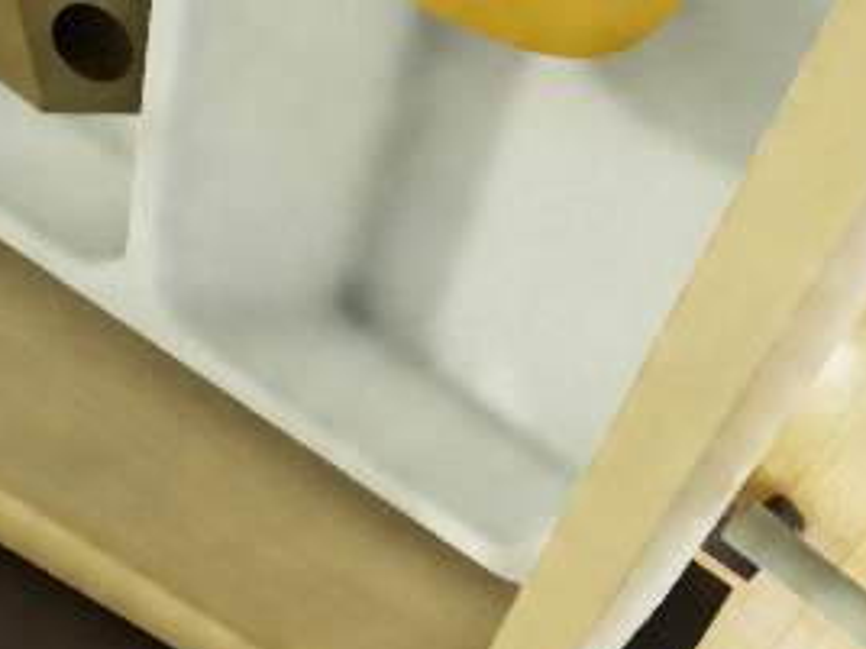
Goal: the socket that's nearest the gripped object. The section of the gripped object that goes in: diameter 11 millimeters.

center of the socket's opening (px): (94, 44)
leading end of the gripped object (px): (734, 516)
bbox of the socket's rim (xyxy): [51, 3, 132, 82]
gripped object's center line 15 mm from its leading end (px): (789, 559)
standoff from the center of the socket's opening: 13.76 cm
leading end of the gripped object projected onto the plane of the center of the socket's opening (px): (119, 31)
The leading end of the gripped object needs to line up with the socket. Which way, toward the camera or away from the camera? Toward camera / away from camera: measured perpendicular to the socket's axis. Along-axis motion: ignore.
toward
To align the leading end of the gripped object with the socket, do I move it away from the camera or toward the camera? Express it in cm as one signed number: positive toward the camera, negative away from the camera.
+0.18
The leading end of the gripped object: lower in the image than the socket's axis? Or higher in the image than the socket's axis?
higher
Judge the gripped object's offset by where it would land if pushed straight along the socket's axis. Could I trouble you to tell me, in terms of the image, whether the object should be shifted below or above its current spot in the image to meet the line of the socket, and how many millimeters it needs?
Below, 4.5 mm
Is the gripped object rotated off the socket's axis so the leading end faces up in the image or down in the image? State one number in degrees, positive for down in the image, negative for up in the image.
0
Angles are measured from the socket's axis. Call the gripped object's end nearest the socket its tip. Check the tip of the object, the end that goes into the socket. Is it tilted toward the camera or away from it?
Away from it
